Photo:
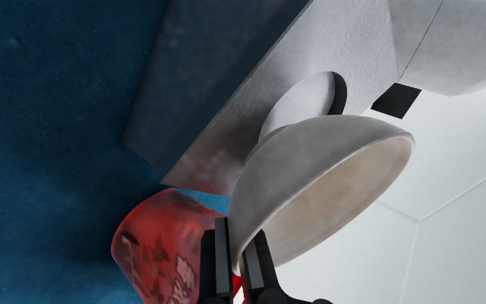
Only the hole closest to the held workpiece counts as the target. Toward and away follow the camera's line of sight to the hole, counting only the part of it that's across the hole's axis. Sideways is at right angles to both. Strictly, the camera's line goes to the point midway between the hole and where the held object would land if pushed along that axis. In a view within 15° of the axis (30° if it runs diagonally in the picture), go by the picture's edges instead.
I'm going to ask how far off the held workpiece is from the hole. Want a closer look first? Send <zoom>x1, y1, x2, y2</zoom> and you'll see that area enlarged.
<zoom>60, 0, 360, 300</zoom>
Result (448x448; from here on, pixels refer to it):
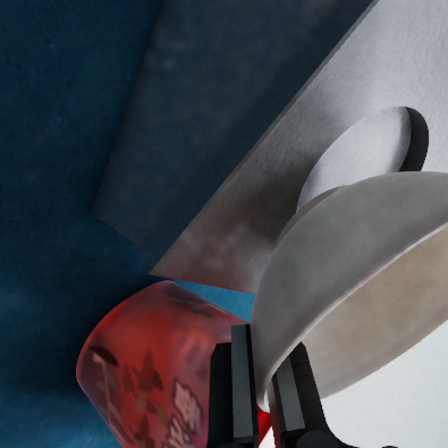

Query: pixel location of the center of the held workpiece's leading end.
(324, 232)

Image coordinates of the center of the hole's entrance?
(365, 185)

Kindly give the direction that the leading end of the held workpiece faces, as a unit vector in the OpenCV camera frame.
[-0.45, -0.66, 0.61]

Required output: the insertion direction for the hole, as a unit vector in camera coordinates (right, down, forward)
[-0.44, -0.65, 0.61]

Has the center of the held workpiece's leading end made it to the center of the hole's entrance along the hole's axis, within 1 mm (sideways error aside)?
No

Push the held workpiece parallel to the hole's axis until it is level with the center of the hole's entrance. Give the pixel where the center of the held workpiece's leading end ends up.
(313, 219)

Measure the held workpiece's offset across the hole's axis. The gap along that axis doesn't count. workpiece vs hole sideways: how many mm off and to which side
30.0 mm, left

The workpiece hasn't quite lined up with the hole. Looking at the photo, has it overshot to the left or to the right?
It has overshot to the left.

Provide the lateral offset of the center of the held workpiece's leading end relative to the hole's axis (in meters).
0.0311
